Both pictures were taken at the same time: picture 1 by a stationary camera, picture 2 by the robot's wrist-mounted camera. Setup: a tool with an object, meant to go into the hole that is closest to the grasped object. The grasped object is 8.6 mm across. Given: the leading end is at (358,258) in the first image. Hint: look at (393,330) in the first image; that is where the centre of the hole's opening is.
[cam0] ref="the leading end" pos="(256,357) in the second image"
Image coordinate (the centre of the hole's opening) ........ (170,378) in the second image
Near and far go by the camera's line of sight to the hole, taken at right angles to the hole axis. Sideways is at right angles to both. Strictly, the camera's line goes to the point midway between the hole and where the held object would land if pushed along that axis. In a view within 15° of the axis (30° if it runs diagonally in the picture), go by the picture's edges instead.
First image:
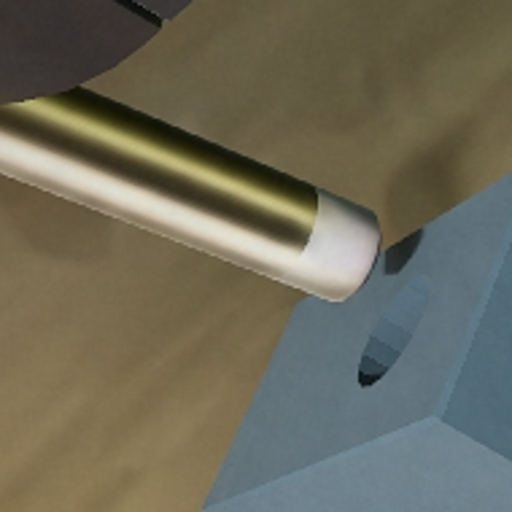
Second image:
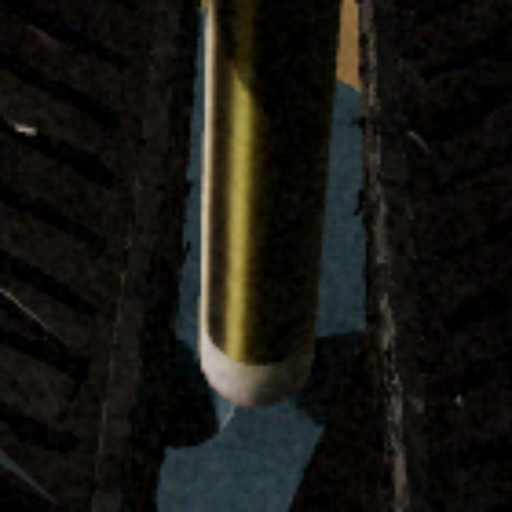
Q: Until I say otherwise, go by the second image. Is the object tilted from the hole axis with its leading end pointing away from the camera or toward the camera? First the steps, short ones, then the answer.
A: Leading end at (256,357)
30 mm back along its center line: (267,134)
If it were straight, that would be at (375,130)
The difference has a component of 47.5 px toward the camera
At about 11.98 px/mm, that's 47.5 / 11.98 = 4.0 mm
Its tail end leans asin(4.0 / 30) = 8° that way, so its leading end points away from the camera
Answer: away

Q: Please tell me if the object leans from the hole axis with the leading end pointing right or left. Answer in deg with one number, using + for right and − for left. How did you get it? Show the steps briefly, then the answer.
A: Leading end at (256,357)
30 mm back along its center line: (267,134)
If it were straight, that would be at (375,130)
The difference has a component of 94.3 px left
At about 14.87 px/mm, that's 94.3 / 14.87 = 6.3 mm
Its tail end leans asin(6.3 / 30) = 12° that way, so its leading end points right
Answer: 12

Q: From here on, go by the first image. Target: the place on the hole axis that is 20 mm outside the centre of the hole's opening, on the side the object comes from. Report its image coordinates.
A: (192,211)

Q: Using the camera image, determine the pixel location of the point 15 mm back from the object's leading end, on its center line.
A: (208,196)

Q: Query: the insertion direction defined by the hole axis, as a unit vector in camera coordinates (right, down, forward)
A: [0.80, 0.53, 0.28]

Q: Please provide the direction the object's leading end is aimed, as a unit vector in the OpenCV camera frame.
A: [0.78, 0.39, 0.49]

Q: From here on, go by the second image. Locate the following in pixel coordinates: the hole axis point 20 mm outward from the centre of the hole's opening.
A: (240,235)

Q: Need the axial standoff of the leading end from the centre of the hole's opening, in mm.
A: 4.9 mm

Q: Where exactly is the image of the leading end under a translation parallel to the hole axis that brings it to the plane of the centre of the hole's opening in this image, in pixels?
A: (238,390)

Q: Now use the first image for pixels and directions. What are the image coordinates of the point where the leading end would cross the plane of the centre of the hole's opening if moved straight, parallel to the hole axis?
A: (404,285)

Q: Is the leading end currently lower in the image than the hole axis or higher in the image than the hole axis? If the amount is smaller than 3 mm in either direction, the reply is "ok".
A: higher

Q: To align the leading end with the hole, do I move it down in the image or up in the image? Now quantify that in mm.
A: down, 3.7 mm

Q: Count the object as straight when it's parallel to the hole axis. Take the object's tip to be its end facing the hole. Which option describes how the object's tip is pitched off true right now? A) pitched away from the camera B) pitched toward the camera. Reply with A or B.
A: A

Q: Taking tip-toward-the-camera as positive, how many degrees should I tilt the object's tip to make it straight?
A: 12 degrees
